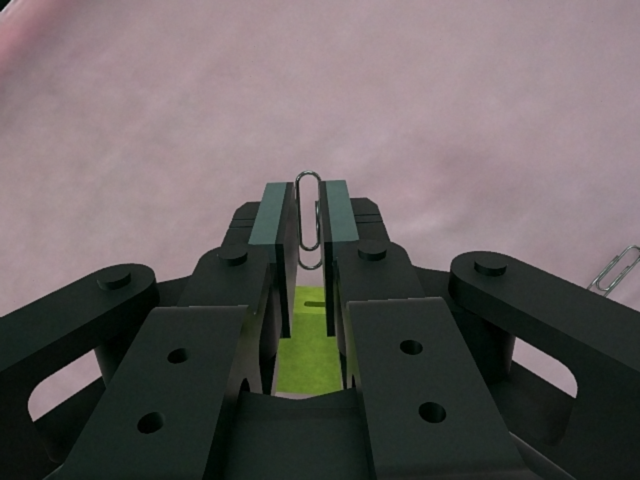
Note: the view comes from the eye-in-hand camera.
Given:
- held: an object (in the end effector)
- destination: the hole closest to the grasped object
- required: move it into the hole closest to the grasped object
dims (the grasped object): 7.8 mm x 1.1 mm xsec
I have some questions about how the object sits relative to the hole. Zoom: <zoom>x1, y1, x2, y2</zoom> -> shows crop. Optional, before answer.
<zoom>240, 130, 460, 350</zoom>
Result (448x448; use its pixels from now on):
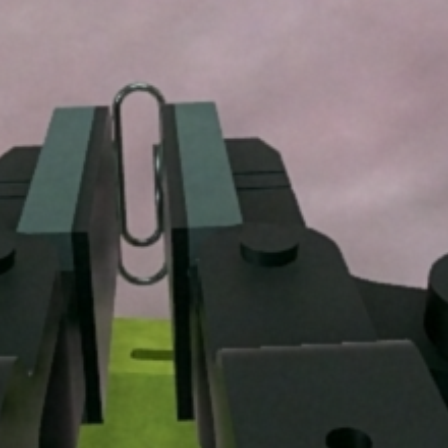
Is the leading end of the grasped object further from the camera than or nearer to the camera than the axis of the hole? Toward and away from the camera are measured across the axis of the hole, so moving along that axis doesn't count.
nearer
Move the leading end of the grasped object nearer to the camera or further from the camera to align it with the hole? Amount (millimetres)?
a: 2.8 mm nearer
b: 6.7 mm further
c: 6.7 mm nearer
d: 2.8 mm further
b
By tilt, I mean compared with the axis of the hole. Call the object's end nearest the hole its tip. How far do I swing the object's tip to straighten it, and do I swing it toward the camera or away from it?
3°, away from the camera
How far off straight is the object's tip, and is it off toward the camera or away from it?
3°, toward the camera
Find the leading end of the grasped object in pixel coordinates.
(144, 285)
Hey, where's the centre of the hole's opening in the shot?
(162, 355)
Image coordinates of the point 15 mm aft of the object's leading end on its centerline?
(139, 183)
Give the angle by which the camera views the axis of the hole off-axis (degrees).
56
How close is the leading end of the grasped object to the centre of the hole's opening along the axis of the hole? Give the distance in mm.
16.0 mm
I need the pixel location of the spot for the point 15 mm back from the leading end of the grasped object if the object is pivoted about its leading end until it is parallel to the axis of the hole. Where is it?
(139, 185)
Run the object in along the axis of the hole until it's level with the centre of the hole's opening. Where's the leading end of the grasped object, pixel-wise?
(148, 382)
